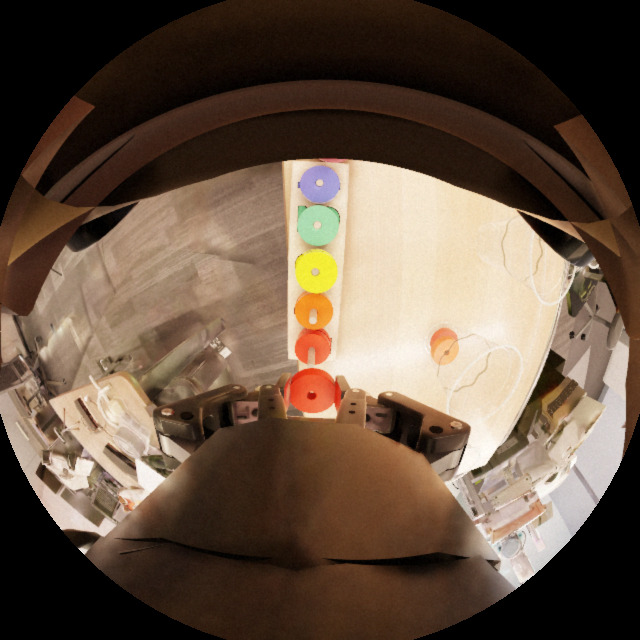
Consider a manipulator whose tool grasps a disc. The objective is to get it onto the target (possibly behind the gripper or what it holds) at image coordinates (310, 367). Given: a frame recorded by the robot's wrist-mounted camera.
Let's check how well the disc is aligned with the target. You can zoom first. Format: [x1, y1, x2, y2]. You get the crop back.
[270, 330, 370, 430]
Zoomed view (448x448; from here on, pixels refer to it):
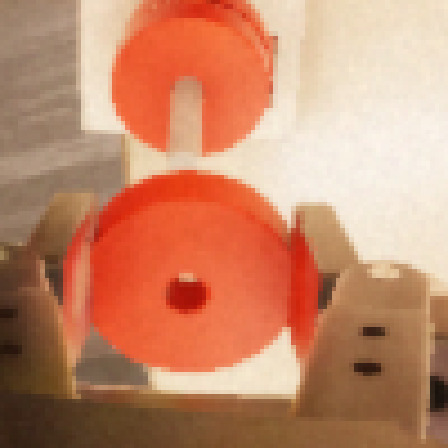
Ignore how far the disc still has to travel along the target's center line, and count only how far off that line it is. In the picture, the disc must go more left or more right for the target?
More left
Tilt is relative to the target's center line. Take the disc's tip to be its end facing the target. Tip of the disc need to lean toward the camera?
Yes
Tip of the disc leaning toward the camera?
No
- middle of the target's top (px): [183, 165]
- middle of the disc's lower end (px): [190, 258]
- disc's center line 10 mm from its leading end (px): [190, 291]
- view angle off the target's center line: 33°
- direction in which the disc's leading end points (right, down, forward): [-0.01, -0.29, 0.96]
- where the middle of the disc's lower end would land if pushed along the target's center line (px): [194, 164]
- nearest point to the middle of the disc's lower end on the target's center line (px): [178, 260]
